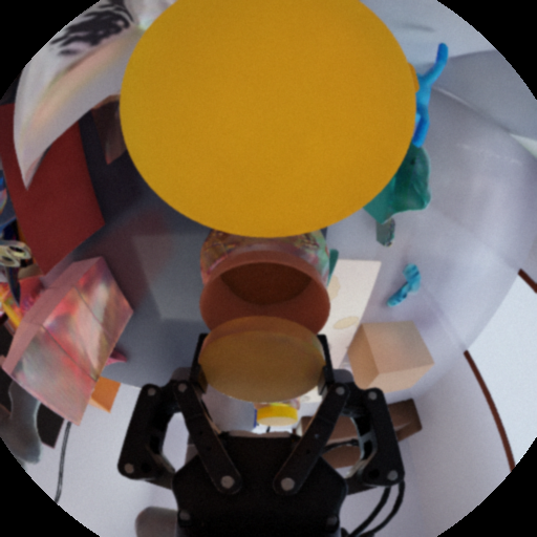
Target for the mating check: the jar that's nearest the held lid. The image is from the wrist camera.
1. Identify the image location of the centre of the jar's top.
[264, 315]

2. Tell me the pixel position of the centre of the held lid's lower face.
[262, 361]

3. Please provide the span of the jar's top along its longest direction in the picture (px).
131 px

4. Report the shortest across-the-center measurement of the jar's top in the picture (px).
93 px

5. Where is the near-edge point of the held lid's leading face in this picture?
[263, 315]

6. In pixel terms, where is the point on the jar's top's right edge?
[329, 316]

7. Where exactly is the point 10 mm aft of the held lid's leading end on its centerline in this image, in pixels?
[261, 374]

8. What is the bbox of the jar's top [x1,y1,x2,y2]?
[199, 259, 330, 352]

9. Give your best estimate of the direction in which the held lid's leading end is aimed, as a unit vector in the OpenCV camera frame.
[0.01, -0.47, 0.88]

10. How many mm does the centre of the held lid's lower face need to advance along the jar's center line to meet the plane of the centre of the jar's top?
9 mm

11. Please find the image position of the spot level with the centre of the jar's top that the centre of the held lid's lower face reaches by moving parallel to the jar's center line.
[262, 350]

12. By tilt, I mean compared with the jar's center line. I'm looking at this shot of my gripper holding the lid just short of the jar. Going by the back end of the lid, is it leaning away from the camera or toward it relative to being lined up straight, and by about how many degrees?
Toward the camera, 6°

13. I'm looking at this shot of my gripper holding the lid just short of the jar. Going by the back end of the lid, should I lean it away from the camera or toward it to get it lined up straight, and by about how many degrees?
Away from the camera, 6°

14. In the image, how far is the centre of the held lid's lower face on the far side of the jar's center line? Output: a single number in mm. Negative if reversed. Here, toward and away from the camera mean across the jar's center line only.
+34

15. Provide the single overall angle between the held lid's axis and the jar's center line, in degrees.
7 degrees
